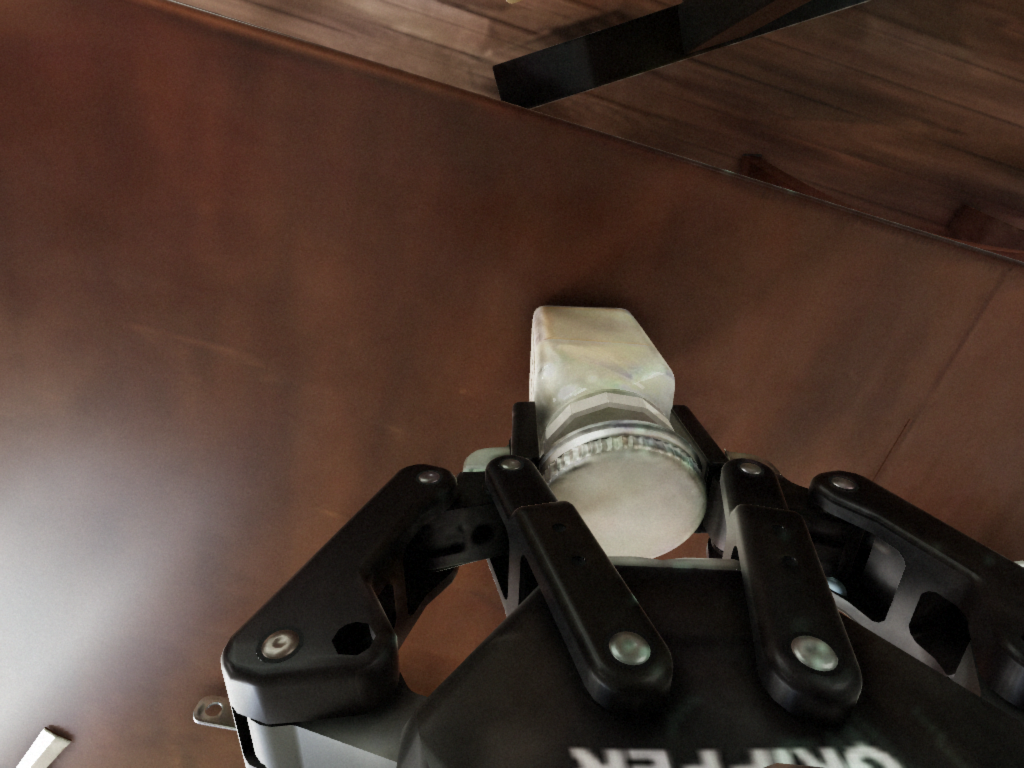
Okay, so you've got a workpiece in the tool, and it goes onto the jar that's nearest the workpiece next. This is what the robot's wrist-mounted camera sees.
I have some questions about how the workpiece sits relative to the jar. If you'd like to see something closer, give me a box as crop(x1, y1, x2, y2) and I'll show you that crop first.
crop(490, 350, 760, 620)
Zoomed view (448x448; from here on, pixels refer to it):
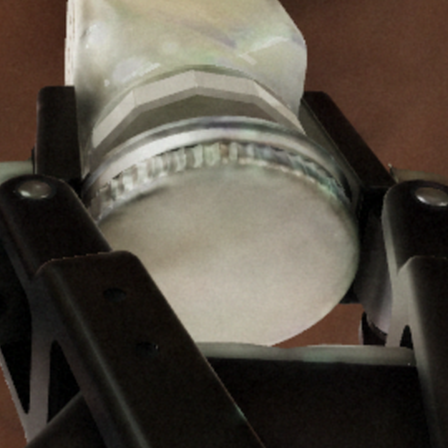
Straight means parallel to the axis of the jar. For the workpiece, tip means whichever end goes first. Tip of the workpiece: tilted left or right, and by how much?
Right by 4°
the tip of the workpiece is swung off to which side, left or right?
right
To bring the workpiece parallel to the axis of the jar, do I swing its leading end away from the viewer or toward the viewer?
away
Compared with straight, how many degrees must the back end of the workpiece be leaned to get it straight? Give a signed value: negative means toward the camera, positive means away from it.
-12°
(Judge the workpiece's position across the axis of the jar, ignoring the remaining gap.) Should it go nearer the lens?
Yes
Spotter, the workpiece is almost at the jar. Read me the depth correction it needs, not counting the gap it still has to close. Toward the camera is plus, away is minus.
+1.8 mm
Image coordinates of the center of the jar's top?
[200, 194]
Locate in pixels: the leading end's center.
[207, 222]
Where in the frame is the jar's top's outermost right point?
[317, 164]
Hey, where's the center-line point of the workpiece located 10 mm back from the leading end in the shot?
[216, 270]
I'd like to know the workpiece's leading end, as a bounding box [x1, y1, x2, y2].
[68, 113, 351, 314]
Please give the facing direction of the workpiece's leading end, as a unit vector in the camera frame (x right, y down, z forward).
[0.02, -0.57, 0.82]
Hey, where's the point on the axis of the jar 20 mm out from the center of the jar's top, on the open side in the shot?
[221, 266]
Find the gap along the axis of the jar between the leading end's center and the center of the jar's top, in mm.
5.7
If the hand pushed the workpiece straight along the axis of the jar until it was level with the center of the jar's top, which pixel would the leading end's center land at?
[202, 203]
